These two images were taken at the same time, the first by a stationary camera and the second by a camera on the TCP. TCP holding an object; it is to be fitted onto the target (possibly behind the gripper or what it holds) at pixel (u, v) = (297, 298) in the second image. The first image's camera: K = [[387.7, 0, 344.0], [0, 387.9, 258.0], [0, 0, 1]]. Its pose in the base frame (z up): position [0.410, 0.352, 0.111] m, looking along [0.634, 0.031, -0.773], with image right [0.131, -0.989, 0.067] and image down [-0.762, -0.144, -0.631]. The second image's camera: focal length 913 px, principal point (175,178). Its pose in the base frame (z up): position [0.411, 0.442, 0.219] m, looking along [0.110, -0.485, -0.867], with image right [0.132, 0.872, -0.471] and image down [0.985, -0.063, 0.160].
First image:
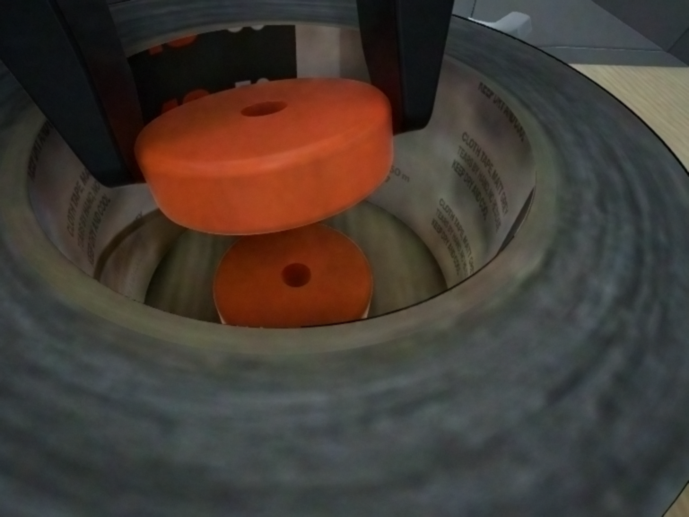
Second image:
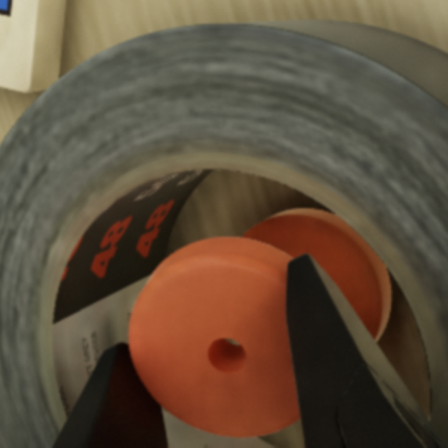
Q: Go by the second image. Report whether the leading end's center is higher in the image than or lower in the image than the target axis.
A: higher

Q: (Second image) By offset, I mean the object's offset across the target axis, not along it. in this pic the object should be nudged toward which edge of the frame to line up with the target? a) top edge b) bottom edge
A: b

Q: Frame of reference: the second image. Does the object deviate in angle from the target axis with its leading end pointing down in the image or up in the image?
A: up

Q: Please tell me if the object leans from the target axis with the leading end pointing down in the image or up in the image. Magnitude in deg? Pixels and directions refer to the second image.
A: up, 9 deg

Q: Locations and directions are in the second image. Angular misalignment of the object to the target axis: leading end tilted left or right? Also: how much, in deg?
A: left, 13 deg
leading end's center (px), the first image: (278,173)
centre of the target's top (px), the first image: (294,274)
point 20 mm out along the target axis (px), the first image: (291,212)
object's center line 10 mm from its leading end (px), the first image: (263,110)
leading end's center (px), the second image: (236,325)
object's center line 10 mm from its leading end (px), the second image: (225,352)
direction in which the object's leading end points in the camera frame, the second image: [0.25, -0.33, 0.91]
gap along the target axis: 32 mm
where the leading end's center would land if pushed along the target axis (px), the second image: (298,280)
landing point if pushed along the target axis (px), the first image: (287,288)
